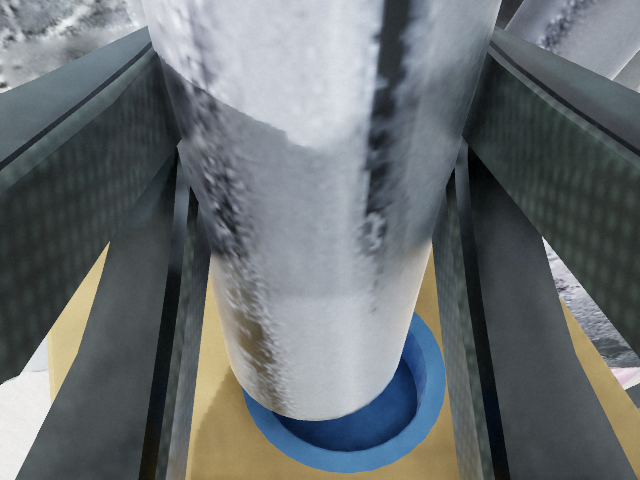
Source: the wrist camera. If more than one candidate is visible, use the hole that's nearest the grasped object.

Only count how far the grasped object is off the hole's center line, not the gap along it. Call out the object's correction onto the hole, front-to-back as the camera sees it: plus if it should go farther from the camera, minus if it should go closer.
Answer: +1.0 mm
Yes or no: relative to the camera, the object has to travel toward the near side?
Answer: No
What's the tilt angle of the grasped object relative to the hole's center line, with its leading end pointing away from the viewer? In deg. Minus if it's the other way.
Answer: +0.1
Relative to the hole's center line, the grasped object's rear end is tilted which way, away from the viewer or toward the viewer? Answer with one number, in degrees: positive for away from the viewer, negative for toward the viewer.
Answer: -0.1
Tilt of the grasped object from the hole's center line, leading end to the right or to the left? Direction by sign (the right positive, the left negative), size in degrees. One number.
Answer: -0.1
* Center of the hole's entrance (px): (343, 367)
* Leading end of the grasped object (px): (314, 336)
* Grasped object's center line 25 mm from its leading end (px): (315, 256)
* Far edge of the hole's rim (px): (346, 296)
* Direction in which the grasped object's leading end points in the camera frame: [-0.02, 0.61, 0.79]
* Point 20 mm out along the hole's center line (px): (348, 318)
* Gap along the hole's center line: 14.5 mm
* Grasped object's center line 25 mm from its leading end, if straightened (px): (315, 256)
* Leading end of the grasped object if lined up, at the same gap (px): (347, 333)
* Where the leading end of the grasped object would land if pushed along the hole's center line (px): (313, 370)
